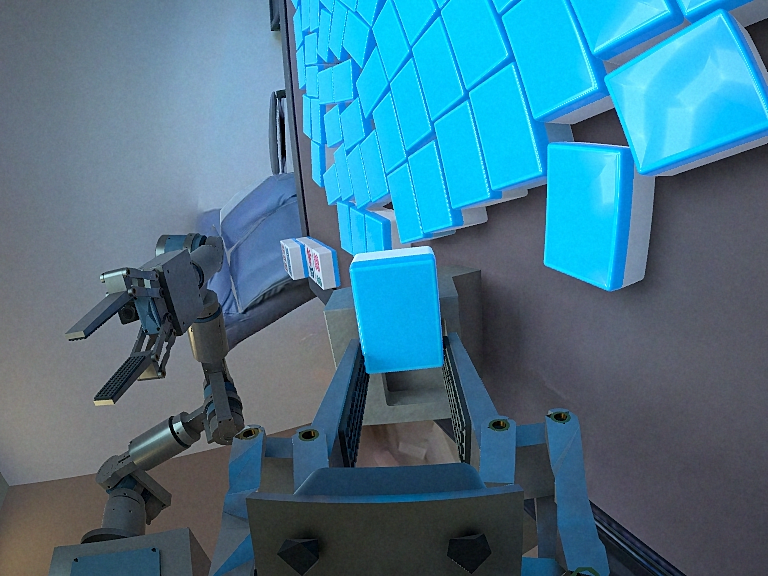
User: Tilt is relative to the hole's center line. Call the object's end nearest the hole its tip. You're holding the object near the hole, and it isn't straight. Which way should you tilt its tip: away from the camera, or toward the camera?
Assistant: toward
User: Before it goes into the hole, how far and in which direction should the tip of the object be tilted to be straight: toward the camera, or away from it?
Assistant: 2° toward the camera
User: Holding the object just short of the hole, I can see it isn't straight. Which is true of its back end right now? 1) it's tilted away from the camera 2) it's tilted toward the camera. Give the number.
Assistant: 2
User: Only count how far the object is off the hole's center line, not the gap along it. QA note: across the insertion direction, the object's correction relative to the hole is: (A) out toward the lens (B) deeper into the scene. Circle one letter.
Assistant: B
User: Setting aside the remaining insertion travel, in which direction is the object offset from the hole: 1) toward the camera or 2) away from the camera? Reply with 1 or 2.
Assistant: 1
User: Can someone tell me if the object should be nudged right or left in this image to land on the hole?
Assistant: It should be nudged right.
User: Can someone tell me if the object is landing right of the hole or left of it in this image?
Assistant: It's landing left of it.
